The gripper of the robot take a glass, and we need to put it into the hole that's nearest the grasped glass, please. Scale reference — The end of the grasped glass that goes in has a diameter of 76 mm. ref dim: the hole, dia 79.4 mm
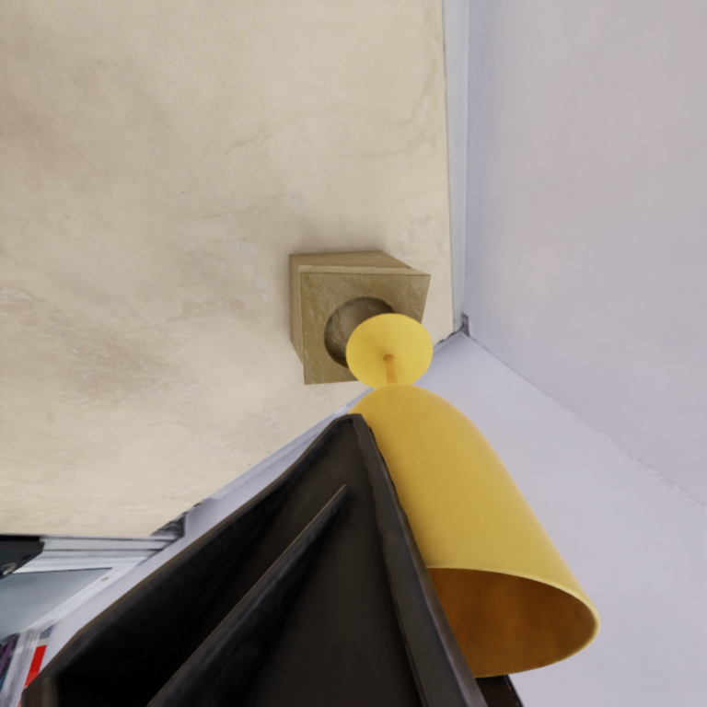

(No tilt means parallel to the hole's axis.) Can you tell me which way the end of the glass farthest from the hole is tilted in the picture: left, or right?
Left
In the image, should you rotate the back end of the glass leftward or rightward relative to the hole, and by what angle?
Rightward, 15.6°
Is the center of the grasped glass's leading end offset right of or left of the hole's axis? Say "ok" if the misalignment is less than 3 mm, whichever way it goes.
right
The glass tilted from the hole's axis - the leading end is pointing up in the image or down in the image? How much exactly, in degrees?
up, 0.3°
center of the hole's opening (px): (363, 335)
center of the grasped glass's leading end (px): (388, 354)
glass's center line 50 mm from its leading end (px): (393, 387)
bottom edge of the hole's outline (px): (362, 369)
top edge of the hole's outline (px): (363, 296)
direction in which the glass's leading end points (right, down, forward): [0.06, -0.48, 0.88]
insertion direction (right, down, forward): [-0.21, -0.46, 0.86]
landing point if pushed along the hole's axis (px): (375, 336)
